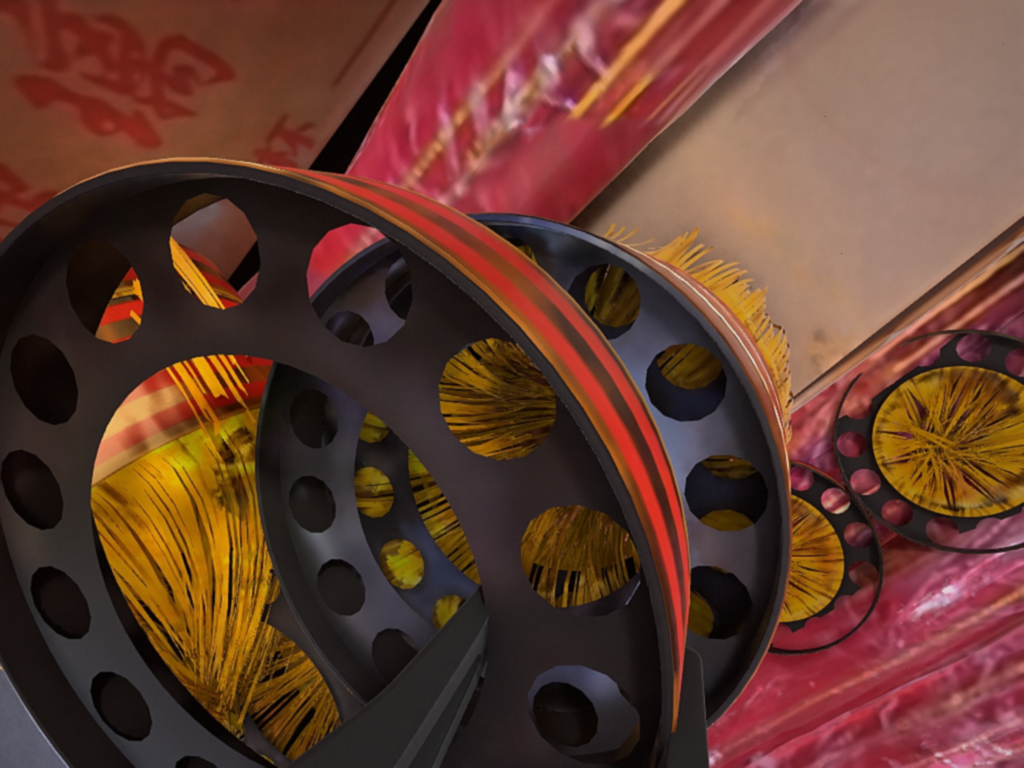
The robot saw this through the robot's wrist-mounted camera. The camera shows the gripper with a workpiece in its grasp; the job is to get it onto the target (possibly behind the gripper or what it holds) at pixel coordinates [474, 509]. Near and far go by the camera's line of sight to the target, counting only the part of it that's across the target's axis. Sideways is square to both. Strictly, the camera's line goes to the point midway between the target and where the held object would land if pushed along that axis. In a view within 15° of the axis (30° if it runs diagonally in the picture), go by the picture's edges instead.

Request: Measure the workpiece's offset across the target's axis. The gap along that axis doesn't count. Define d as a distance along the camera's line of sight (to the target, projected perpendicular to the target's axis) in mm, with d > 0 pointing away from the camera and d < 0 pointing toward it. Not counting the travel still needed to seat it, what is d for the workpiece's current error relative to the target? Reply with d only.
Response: 14.5
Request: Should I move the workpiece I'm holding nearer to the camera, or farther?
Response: I should move it nearer.
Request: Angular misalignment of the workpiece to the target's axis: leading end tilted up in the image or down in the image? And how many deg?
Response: 8° up
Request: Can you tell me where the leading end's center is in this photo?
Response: [331, 536]
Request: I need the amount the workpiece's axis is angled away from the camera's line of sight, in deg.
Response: 45
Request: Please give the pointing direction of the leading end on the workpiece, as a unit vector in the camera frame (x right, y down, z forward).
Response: [0.33, -0.24, 0.91]
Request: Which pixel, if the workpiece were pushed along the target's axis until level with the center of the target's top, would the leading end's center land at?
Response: [415, 492]
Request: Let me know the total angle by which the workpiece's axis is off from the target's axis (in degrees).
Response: 8
